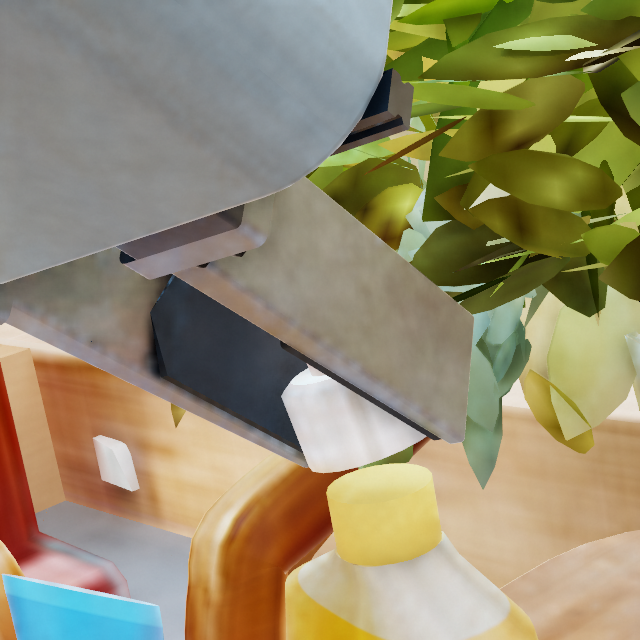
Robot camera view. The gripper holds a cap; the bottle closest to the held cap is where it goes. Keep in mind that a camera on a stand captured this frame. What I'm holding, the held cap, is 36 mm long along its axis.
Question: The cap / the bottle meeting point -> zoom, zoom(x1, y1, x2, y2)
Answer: zoom(250, 320, 550, 620)
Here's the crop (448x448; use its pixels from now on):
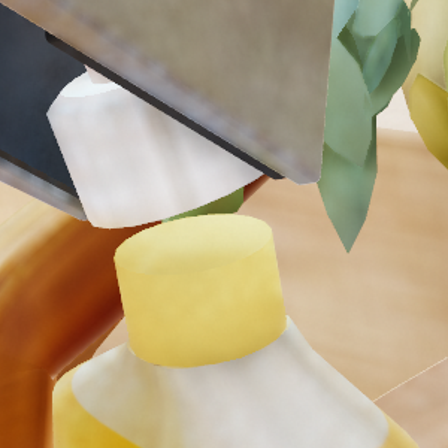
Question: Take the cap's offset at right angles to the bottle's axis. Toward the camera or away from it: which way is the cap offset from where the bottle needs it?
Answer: Toward
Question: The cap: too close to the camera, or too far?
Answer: Too close
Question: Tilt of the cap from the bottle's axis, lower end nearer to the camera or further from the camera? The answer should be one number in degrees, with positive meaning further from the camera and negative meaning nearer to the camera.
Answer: -4.1
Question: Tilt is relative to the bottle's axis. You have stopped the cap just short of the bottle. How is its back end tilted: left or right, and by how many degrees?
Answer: Left, 10.7°
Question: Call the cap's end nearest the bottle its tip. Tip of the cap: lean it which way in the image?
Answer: Left
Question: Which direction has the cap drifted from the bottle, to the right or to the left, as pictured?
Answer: It has drifted to the right.
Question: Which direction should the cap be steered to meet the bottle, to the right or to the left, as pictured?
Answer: It should be steered to the left.
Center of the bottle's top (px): (192, 243)
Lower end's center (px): (187, 182)
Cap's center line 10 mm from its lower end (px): (163, 120)
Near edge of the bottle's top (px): (197, 272)
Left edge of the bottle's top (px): (113, 257)
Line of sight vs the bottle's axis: 69.9°
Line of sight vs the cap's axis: 75.9°
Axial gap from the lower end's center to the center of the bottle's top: 16 mm
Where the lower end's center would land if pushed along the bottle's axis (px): (204, 280)
